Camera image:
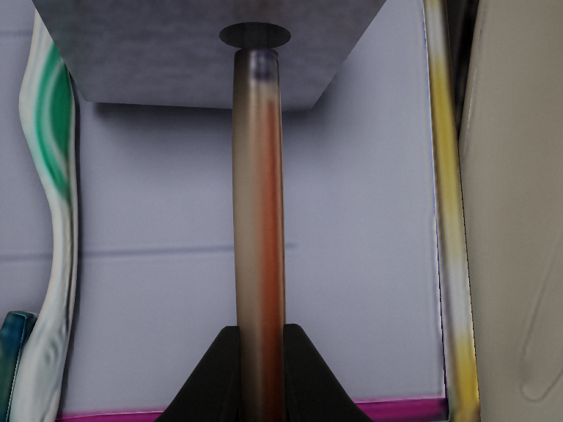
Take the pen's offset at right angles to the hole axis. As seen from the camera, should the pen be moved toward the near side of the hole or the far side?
near

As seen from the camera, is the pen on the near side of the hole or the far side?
far
